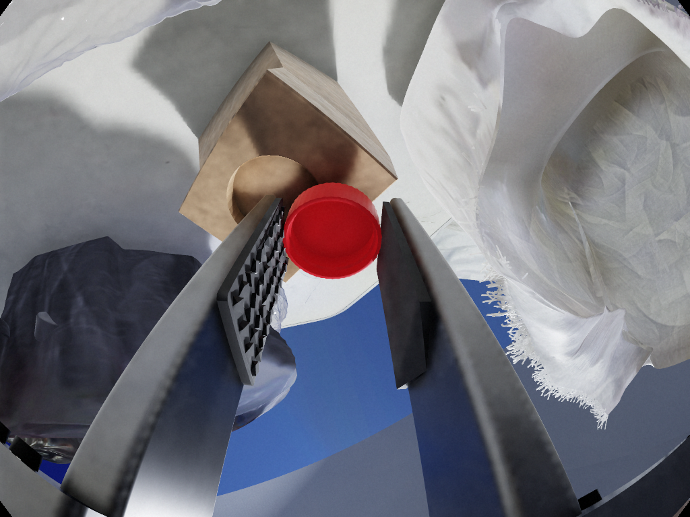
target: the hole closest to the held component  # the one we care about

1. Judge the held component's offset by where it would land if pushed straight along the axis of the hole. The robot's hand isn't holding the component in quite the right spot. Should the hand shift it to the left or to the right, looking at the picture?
It should shift it to the left.
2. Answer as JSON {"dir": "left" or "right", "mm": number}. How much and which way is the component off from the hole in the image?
{"dir": "right", "mm": 21.8}
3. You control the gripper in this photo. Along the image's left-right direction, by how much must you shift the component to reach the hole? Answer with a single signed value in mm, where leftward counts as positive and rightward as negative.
+21.8 mm
